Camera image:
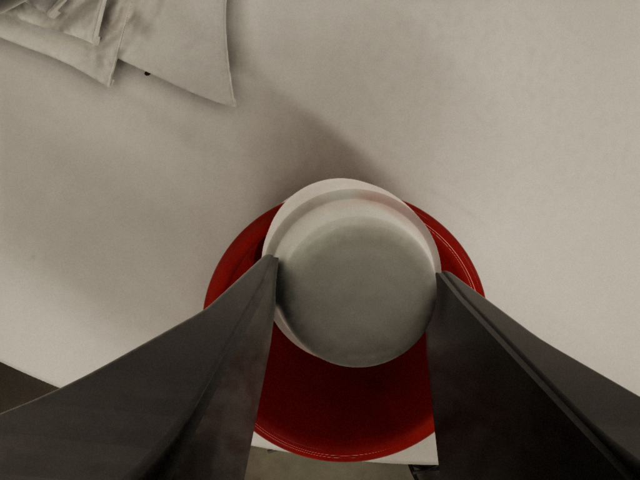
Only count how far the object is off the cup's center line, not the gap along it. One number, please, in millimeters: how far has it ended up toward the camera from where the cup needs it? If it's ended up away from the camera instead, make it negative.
+27.4 mm
